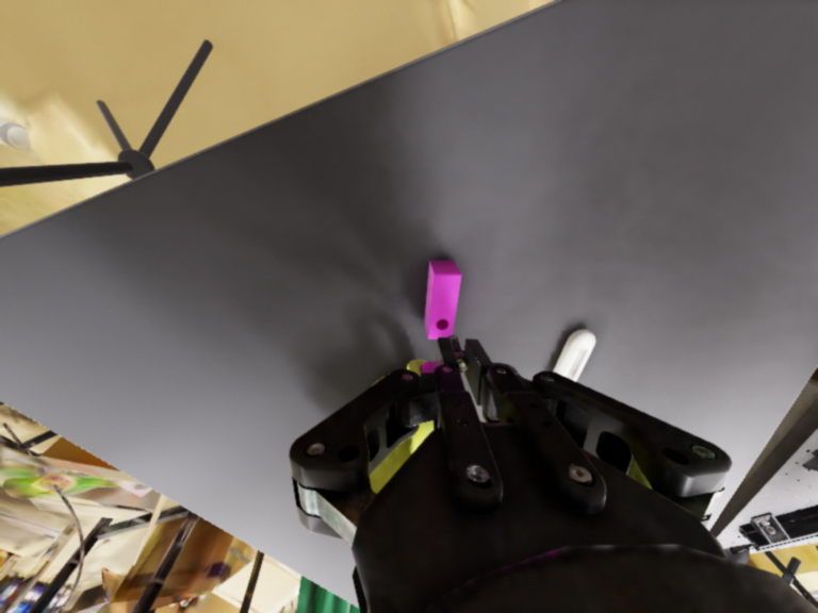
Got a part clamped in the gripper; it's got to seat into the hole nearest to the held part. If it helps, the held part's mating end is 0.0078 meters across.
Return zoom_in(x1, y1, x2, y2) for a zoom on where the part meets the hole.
zoom_in(390, 280, 500, 390)
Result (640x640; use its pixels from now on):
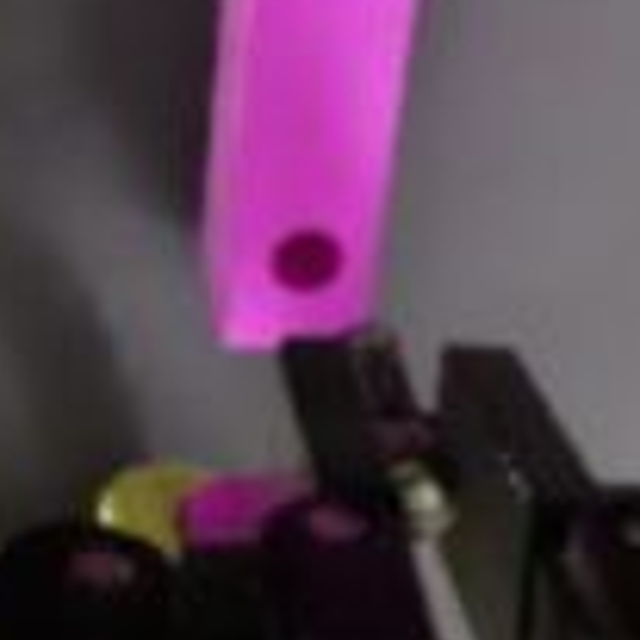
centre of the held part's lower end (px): (363, 349)
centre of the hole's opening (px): (307, 261)
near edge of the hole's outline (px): (297, 231)
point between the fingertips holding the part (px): (383, 426)
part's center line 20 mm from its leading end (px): (397, 474)
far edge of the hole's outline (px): (316, 290)
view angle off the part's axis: 40.8 degrees
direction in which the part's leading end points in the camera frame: [-0.04, -0.53, 0.85]
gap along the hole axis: 7 mm
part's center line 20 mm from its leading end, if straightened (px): (401, 470)
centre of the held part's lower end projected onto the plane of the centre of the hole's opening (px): (351, 313)
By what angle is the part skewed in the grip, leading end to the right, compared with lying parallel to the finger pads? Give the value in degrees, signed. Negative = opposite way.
-1.7
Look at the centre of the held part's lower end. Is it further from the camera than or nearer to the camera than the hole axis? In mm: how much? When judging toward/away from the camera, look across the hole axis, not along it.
further, 9 mm
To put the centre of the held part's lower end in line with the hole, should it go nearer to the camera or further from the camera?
nearer
